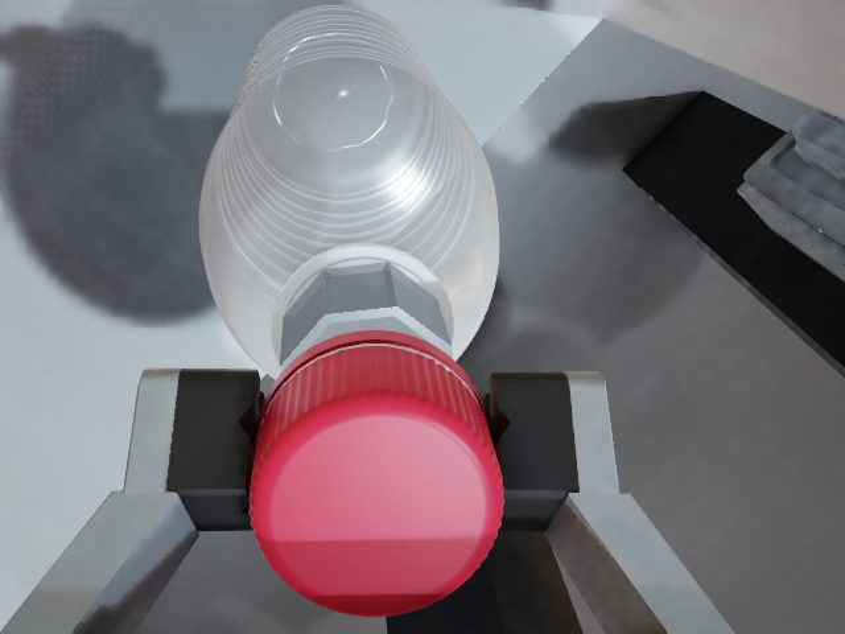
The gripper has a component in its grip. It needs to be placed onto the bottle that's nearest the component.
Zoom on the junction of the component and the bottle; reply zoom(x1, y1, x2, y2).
zoom(180, 240, 520, 580)
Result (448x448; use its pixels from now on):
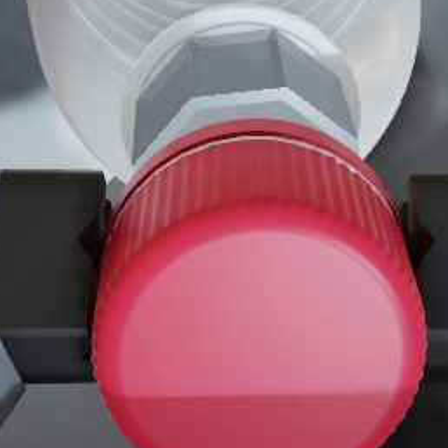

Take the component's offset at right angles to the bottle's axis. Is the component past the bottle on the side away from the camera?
Yes

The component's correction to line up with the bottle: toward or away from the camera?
Toward

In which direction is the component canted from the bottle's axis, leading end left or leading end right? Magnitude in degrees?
Right, 1°
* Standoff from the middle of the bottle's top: 0.6 cm

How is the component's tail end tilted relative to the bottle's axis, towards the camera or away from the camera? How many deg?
Towards, 6°

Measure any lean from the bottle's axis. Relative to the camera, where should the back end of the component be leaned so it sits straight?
Away from the camera
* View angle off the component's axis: 25°
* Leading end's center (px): [254, 258]
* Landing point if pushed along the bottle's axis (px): [251, 229]
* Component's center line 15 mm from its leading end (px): [259, 327]
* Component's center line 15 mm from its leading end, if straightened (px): [263, 340]
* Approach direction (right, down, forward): [-0.10, -0.40, 0.91]
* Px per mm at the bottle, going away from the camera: 8.2
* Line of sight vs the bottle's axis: 28°
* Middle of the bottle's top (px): [250, 195]
